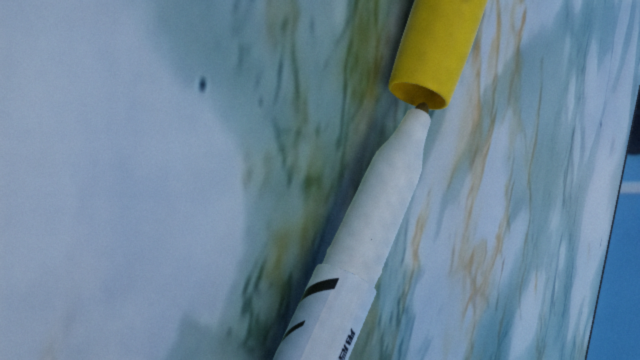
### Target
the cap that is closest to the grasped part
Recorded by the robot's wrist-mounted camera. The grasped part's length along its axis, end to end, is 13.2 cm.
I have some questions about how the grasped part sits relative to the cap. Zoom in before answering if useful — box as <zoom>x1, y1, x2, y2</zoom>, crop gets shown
<zoom>260, 30, 530, 300</zoom>
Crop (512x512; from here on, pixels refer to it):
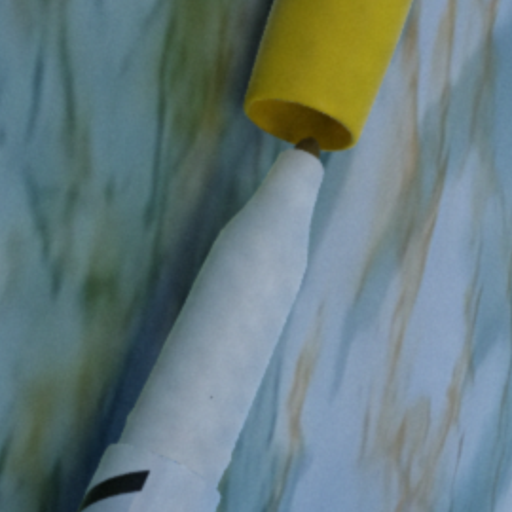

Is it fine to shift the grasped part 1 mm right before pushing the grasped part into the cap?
Not yet. That move goes the wrong way. Tilt the grasped part's rear end 5° right and 7° to the far side, pivoting on its leading end. Move the grasped part 1 mm left. Then push it straight in.
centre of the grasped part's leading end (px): (313, 138)
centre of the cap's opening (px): (299, 125)
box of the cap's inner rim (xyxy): [248, 99, 351, 149]
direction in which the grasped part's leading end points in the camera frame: [0.41, -0.85, 0.32]

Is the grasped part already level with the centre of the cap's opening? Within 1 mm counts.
yes
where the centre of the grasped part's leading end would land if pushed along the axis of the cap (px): (315, 132)
